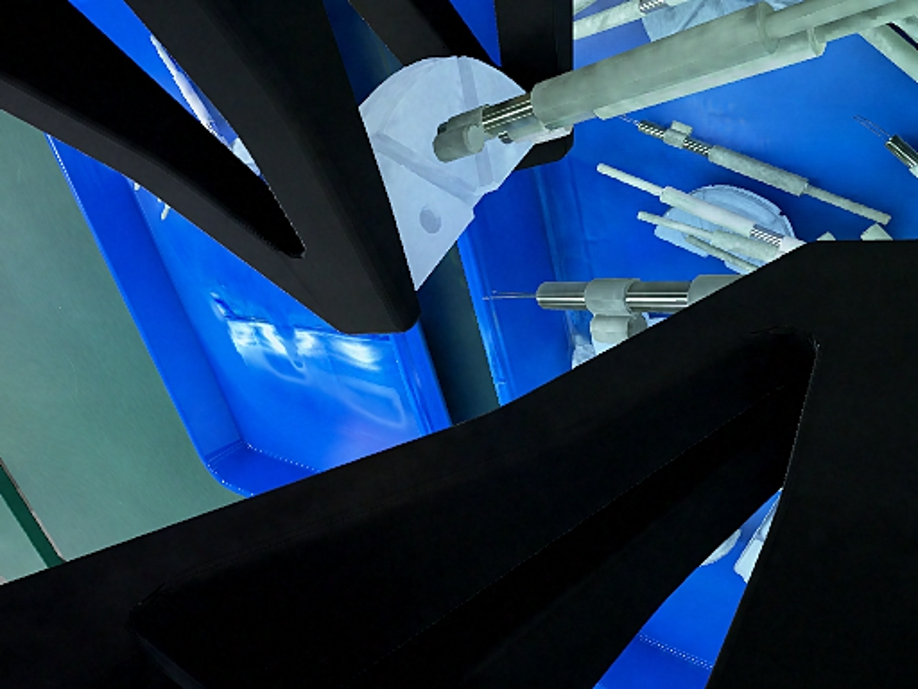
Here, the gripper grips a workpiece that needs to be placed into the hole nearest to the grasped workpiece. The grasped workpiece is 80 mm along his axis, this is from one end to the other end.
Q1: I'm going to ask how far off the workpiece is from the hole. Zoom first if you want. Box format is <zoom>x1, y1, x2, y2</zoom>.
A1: <zoom>390, 100, 710, 420</zoom>
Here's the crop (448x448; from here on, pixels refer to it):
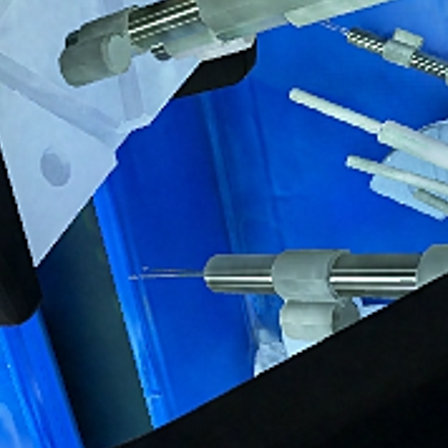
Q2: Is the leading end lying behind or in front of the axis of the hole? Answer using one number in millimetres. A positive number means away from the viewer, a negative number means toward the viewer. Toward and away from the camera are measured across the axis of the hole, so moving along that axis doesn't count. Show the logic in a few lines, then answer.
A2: Leading end at (136, 273), hole at (53, 166)
Gap along the axis ≈ 0.1 mm
Pushed straight in, it lands at (135, 273)
Its miss has a component of 63.7 px away from the viewer
Scale that way ≈ 7.62 px/mm
Offset = 63.7 / 7.62 = 8.4 mm
Answer: 8.4
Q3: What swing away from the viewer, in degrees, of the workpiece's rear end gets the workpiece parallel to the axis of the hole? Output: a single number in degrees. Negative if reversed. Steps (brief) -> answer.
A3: Leading end at (136, 273)
30 mm back along its center line: (396, 276)
If it were straight, that would be at (420, 243)
The difference has a component of 24.6 px toward the viewer
At about 6.89 px/mm, that's 24.6 / 6.89 = 3.6 mm
Its rear end leans asin(3.6 / 30) = 7° that way, so its leading end points away from the viewer
Answer: 7
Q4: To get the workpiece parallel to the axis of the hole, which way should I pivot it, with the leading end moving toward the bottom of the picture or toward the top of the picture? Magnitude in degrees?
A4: down, 4°
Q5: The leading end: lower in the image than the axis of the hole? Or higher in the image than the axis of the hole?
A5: lower
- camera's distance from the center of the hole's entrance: 9.7 cm
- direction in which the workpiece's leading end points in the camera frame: [-0.61, -0.06, 0.79]
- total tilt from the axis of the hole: 8°
